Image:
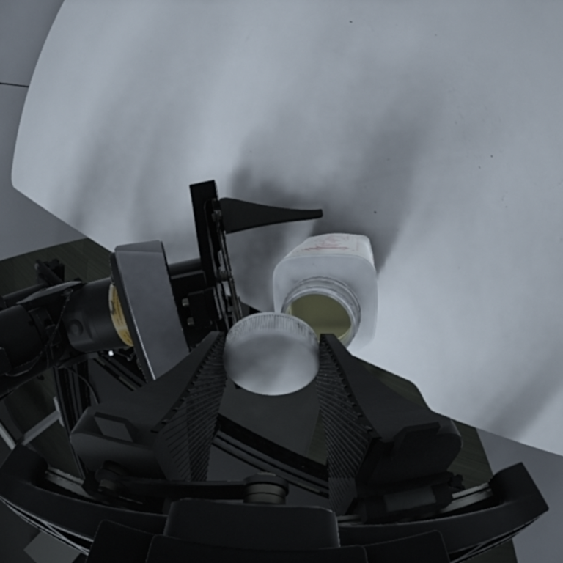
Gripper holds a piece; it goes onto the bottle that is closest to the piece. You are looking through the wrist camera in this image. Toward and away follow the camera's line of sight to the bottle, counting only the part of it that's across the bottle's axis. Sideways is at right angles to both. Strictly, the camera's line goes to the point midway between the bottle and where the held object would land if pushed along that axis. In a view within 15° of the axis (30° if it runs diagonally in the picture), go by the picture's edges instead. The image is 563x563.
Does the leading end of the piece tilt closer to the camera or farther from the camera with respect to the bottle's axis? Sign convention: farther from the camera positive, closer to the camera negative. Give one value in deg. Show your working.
Leading end at [272, 348]
10 mm back along its center line: [271, 365]
If it were straight, that would be at [264, 360]
The difference has a component of 2.7 px farther from the camera
At about 1.97 px/mm, that's 2.7 / 1.97 = 1.4 mm
Its rear end leans asin(1.4 / 10) = 8° that way, so its leading end points closer to the camera
Answer: -8

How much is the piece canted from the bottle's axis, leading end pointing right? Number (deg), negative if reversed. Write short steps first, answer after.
Leading end at [272, 348]
10 mm back along its center line: [271, 365]
If it were straight, that would be at [264, 360]
The difference has a component of 8.4 px right
At about 2.5 px/mm, that's 8.4 / 2.5 = 3.4 mm
Its rear end leans asin(3.4 / 10) = 20° that way, so its leading end points left
Answer: -20

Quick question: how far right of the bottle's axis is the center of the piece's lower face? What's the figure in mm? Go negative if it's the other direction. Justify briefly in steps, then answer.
Leading end at [272, 348], bottle at [316, 327]
Gap along the axis ≈ 16.3 mm
Pushed straight on, it lands at [282, 332]
Its miss has a component of 28.6 px left
Scale that way ≈ 2.13 px/mm
Offset = 28.6 / 2.13 = 13.4 mm
Answer: -13.4

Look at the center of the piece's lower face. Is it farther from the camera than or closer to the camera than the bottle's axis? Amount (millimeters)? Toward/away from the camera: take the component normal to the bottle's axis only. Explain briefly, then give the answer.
Leading end at [272, 348], bottle at [316, 327]
Gap along the axis ≈ 16.3 mm
Pushed straight on, it lands at [282, 332]
Its miss has a component of 19.2 px farther from the camera
Scale that way ≈ 1.87 px/mm
Offset = 19.2 / 1.87 = 10.3 mm
Answer: Farther, 10.3 mm

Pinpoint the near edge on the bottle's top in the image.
[333, 295]

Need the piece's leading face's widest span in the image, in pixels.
93 px

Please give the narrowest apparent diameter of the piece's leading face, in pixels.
65 px

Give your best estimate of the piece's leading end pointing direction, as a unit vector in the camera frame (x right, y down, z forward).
[0.00, -0.52, 0.85]
